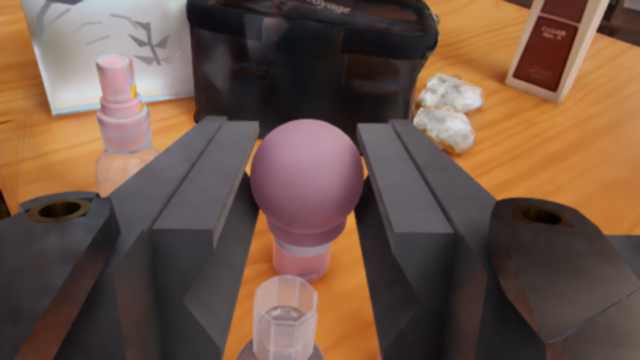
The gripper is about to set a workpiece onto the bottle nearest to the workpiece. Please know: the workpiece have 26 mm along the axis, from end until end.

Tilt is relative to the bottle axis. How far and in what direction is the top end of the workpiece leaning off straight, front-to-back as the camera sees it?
2° toward the camera

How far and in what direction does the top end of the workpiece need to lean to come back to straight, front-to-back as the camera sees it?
2° away from the camera

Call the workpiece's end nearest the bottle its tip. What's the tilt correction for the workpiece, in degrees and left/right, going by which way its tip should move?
4° left

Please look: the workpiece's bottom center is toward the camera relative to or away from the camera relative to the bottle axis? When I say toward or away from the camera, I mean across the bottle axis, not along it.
away

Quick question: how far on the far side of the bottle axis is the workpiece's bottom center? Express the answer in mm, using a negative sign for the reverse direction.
+1.1
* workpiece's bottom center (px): (306, 218)
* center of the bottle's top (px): (286, 298)
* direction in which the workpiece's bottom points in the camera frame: [-0.03, 0.78, 0.63]
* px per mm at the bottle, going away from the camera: 2.9
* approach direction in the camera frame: [-0.09, 0.79, 0.60]
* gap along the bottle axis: 28.8 mm
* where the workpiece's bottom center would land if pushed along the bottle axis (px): (298, 296)
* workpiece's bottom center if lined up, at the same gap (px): (292, 220)
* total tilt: 4°
